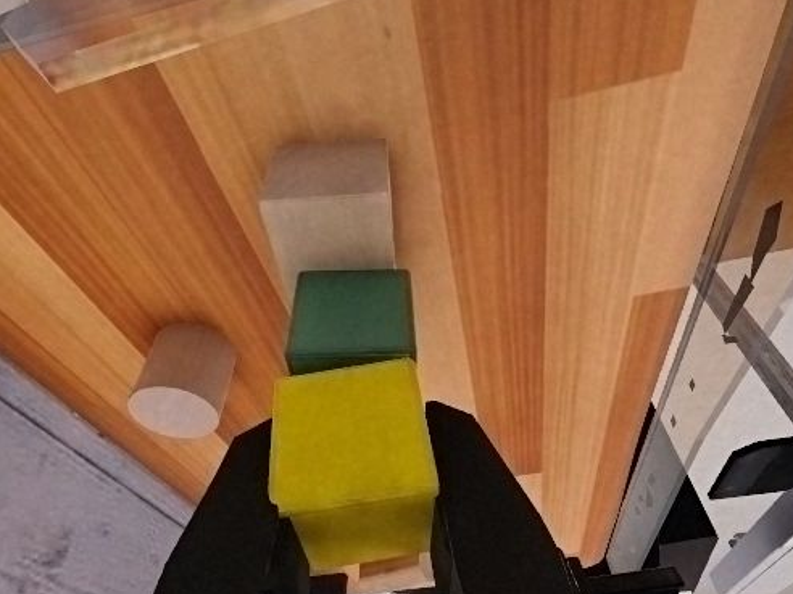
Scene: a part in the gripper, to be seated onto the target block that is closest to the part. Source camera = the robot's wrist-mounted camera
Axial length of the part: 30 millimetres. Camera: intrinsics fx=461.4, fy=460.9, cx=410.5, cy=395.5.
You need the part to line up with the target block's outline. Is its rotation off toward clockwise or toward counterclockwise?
It's off toward counterclockwise.

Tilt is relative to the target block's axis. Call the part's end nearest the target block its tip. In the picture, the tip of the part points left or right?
left

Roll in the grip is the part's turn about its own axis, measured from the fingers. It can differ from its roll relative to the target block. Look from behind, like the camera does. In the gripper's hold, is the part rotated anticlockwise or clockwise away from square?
It's rotated anticlockwise by 6 degrees.
